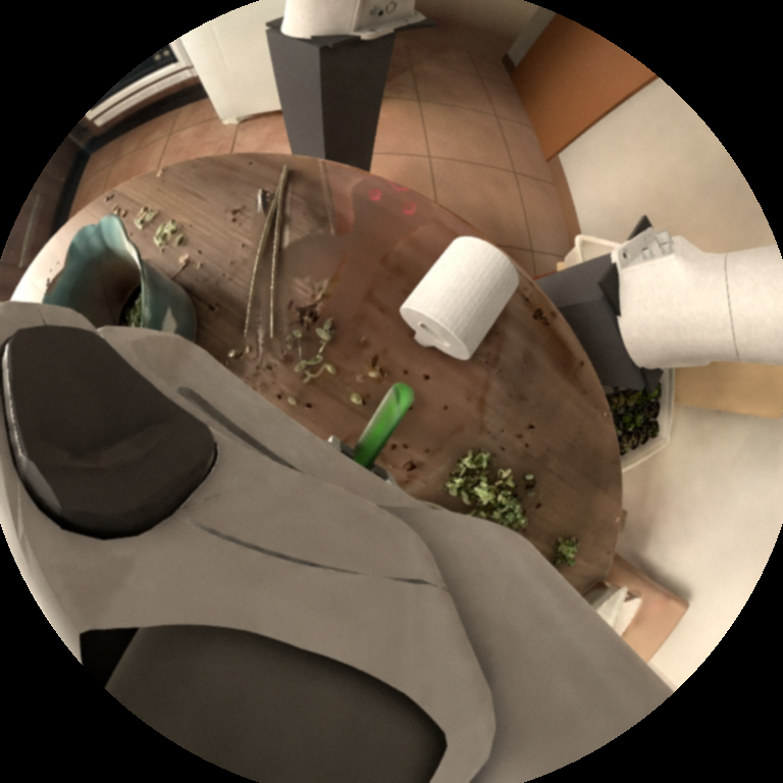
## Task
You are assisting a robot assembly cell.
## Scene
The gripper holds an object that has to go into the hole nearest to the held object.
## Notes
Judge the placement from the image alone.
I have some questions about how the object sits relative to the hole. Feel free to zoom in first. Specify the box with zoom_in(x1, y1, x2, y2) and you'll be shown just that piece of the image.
zoom_in(310, 320, 530, 540)
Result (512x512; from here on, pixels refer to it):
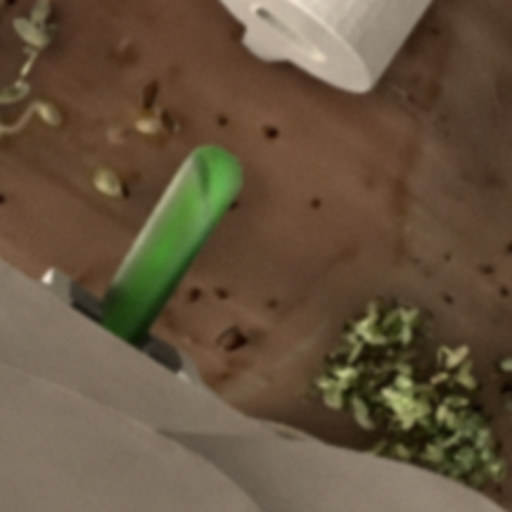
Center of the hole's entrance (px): (288,33)
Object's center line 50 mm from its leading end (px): (117,320)
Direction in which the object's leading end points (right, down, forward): [0.54, -0.83, 0.15]
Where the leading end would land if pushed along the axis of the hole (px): (303,46)
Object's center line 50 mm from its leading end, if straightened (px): (111,310)
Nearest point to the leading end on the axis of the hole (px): (210,140)
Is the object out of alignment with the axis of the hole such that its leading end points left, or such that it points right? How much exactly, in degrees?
Left, 3°
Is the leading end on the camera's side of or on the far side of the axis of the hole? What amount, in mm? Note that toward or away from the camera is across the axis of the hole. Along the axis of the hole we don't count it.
Can't tell exactly from this view: somewhere between 5.0 mm to the camera's side and 6.0 mm to the far side. I'd look again from closer, or from another side.
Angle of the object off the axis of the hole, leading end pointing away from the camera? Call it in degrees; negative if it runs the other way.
9
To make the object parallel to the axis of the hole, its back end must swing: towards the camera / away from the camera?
Away
